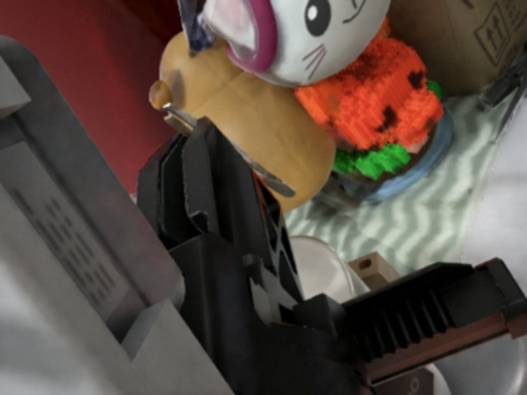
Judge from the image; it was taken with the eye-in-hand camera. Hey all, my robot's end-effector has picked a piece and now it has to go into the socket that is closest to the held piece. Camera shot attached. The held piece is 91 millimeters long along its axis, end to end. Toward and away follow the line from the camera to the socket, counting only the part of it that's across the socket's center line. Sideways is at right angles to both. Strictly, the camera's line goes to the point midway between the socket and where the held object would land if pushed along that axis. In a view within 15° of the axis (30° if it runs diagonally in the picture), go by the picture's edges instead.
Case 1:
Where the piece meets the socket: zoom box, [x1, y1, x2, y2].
[240, 130, 410, 300]
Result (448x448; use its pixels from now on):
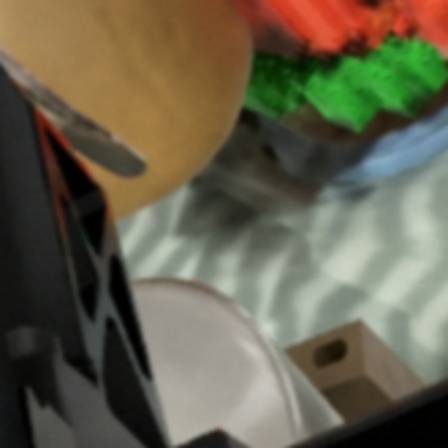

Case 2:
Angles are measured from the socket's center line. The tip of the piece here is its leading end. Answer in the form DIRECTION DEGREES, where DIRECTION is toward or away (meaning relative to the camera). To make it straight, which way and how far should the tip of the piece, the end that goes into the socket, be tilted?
toward 28

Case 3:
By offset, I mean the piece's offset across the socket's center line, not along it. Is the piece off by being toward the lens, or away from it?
Toward the lens, 3.8 mm.

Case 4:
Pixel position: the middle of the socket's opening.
(329,353)

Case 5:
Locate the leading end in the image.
(138,171)

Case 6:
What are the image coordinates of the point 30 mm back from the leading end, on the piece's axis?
(58,117)

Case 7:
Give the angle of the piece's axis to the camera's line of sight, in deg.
29°

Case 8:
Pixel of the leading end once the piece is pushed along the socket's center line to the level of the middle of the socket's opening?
(340,362)

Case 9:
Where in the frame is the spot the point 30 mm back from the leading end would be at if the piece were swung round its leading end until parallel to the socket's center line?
(23,63)
